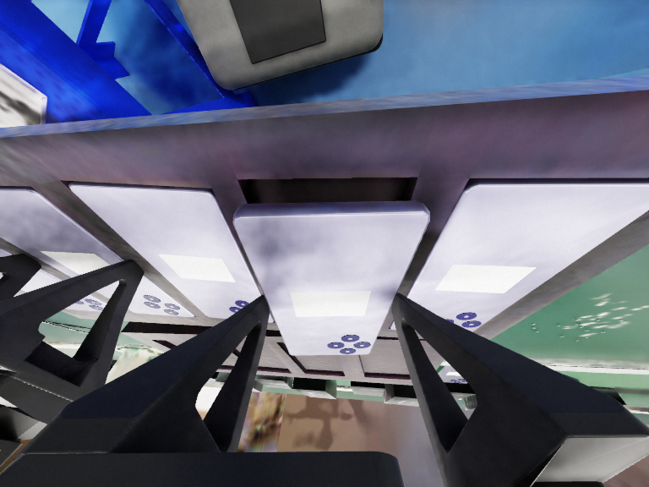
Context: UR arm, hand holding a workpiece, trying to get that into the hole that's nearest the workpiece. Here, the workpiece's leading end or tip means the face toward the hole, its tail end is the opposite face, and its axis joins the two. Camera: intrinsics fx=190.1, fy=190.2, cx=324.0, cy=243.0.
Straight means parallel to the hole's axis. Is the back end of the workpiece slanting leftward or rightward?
It slants rightward.
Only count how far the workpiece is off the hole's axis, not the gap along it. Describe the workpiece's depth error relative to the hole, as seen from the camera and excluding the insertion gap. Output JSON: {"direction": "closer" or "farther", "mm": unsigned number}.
{"direction": "farther", "mm": 3.1}
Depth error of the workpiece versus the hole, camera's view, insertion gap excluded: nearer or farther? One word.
farther
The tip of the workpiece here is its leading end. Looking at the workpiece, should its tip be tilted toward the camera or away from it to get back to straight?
toward
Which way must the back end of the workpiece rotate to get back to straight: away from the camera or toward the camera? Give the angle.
Away from the camera, 3°
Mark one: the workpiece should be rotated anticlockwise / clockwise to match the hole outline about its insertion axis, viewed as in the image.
anticlockwise
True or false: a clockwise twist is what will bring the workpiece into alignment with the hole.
False
